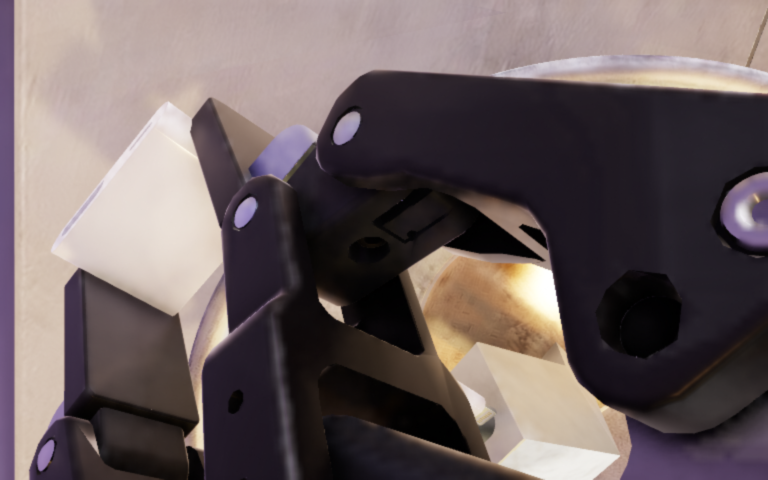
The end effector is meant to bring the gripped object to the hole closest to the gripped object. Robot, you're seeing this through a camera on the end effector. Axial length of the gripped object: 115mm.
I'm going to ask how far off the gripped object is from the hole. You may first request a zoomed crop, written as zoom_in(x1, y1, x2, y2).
zoom_in(430, 350, 560, 480)
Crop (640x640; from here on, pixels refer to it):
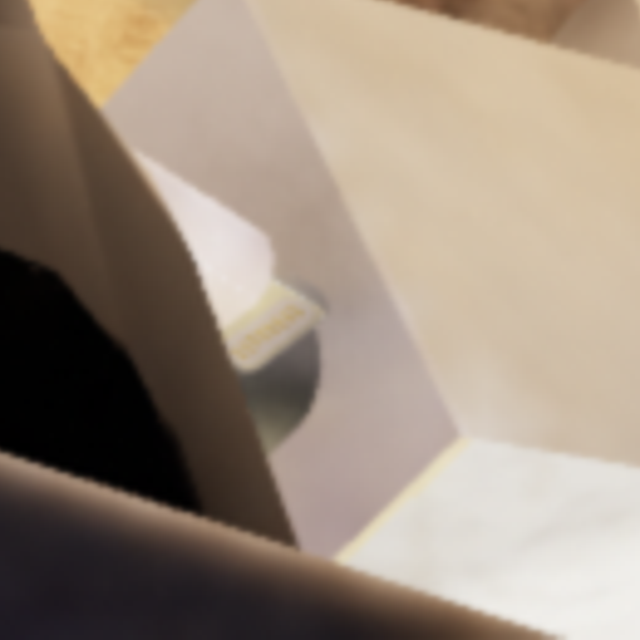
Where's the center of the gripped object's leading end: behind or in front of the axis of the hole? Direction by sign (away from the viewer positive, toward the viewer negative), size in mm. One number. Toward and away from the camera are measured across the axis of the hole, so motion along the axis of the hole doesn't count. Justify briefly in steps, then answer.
Leading end at (290, 337), hole at (238, 379)
Gap along the axis ≈ 0.6 mm
Pushed straight in, it lands at (298, 339)
Its miss has a component of 53.3 px toward the viewer
Scale that way ≈ 12.55 px/mm
Offset = 53.3 / 12.55 = 4.2 mm
Answer: -4.2
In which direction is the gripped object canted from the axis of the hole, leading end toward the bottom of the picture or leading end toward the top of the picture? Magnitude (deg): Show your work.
Leading end at (290, 337)
10 mm back along its center line: (175, 265)
If it were straight, that would be at (156, 312)
The difference has a component of 49.0 px toward the top of the picture
At about 19.02 px/mm, that's 49.0 / 19.02 = 2.6 mm
Its back end leans asin(2.6 / 10) = 15° that way, so its leading end points toward the bottom of the picture
Answer: down, 15°
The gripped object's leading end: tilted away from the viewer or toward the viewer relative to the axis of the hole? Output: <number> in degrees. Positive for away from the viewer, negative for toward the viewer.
3
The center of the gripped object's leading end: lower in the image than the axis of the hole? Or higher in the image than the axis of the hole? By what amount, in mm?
higher, 2.8 mm
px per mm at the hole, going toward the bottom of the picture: 18.3
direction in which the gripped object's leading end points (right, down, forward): [0.70, 0.52, 0.49]
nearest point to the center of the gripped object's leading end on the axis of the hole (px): (231, 378)
